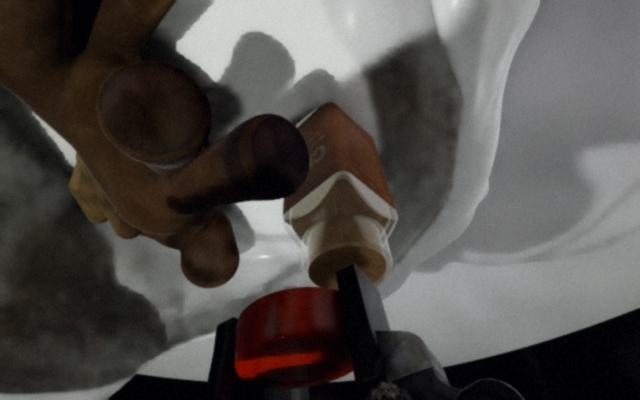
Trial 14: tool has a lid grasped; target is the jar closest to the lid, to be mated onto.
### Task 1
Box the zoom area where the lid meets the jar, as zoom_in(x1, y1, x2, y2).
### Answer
zoom_in(200, 40, 560, 400)
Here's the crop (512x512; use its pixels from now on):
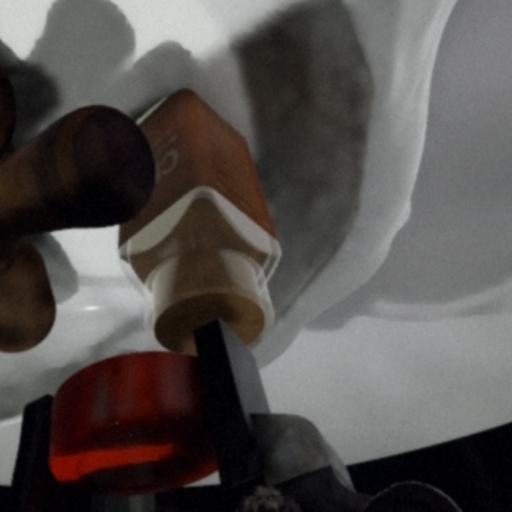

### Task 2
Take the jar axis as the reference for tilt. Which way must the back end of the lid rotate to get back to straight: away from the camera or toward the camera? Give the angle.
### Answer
Away from the camera, 1.5°

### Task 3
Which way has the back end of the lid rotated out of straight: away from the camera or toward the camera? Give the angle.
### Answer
Toward the camera, 1.5°

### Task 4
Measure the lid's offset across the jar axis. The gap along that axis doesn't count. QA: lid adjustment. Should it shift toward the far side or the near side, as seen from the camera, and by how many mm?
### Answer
Far side, 1.7 mm
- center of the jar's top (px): x=209, y=328
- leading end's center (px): x=141, y=400
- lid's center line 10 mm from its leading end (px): x=144, y=439
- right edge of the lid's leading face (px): x=227, y=388
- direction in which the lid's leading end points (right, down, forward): [-0.12, -0.66, 0.74]
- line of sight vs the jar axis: 56.6°
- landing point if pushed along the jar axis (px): x=141, y=329
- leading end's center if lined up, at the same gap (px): x=218, y=398
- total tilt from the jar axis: 4.8°
